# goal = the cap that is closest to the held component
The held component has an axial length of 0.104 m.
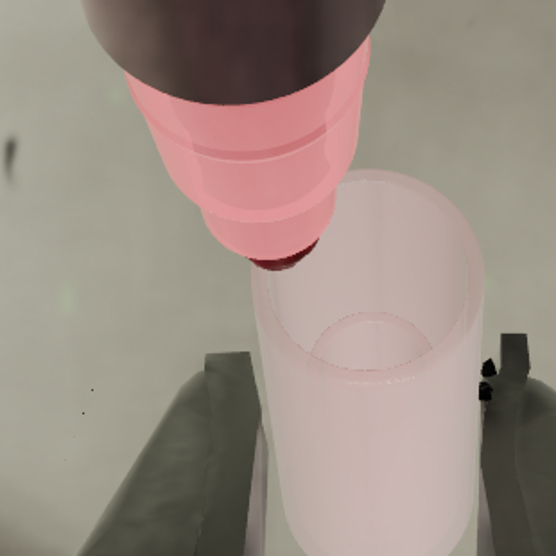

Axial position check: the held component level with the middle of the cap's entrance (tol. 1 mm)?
no
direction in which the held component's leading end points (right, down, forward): [0.02, 0.47, 0.88]
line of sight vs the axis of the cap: 22°
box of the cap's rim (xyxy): [266, 182, 467, 369]
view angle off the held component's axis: 23°
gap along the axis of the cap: 14 mm
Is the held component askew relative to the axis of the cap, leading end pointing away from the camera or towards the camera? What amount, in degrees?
0°
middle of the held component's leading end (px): (282, 251)
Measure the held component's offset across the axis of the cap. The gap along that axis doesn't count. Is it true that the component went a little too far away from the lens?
No
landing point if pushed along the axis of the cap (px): (297, 356)
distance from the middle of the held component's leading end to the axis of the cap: 6 mm
